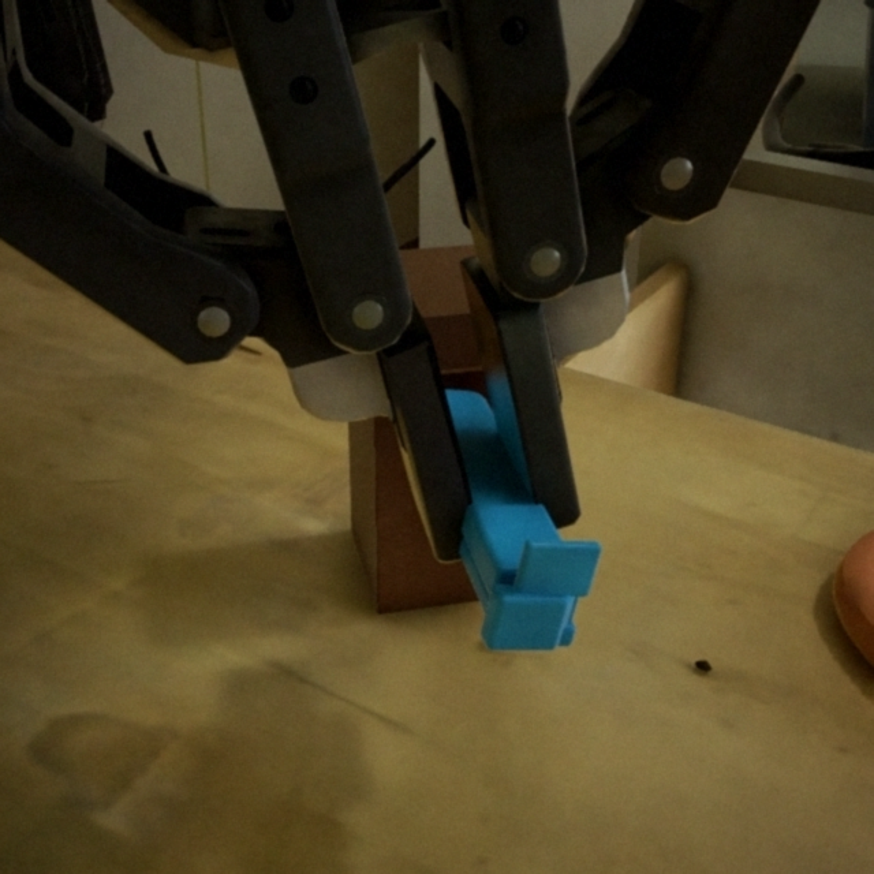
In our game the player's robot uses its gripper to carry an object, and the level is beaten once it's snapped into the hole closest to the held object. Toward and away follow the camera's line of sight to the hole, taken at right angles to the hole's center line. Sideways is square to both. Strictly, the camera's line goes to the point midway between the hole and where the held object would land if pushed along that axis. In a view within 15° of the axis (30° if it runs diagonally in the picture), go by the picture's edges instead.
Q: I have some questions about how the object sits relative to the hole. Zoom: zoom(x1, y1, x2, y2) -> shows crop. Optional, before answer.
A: zoom(270, 300, 510, 540)
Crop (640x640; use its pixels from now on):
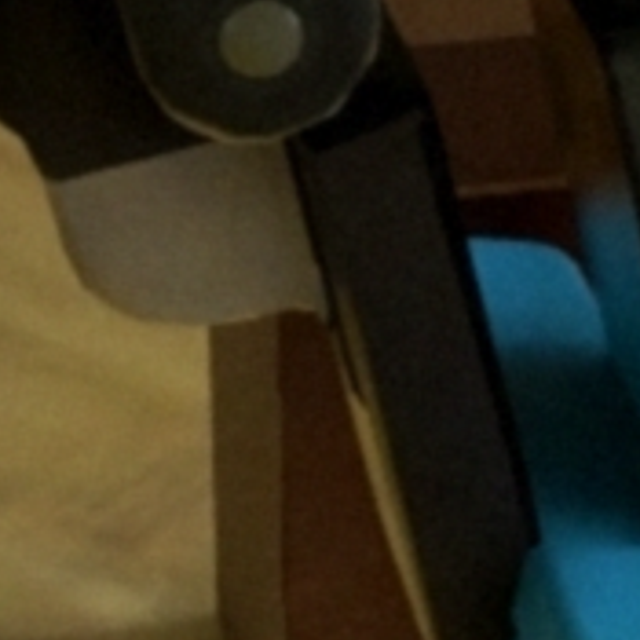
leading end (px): (464, 296)
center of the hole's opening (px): (512, 257)
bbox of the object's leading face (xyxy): [370, 229, 560, 362]
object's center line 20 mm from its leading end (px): (542, 458)
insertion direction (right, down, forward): [-0.23, -0.49, 0.84]
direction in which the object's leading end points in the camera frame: [-0.22, -0.49, 0.85]
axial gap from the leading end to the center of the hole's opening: 7.3 mm
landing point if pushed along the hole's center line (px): (437, 243)
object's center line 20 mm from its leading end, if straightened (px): (545, 459)
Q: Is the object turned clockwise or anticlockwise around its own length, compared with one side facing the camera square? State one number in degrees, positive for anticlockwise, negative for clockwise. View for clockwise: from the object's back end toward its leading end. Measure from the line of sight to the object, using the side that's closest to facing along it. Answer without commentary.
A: -33
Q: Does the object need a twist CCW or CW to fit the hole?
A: It needs a 10° twist CCW.
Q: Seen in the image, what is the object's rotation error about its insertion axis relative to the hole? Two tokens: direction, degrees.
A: clockwise 10
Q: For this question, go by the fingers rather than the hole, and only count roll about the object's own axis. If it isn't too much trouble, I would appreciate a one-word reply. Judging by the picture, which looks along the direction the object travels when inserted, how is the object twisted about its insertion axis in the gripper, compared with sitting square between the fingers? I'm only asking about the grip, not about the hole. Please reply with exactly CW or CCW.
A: CW
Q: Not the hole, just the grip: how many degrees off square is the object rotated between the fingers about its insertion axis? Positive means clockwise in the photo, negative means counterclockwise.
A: 23°
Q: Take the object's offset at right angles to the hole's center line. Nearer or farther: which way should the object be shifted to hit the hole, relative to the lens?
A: Farther
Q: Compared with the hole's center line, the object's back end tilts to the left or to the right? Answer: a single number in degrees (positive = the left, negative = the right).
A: 0
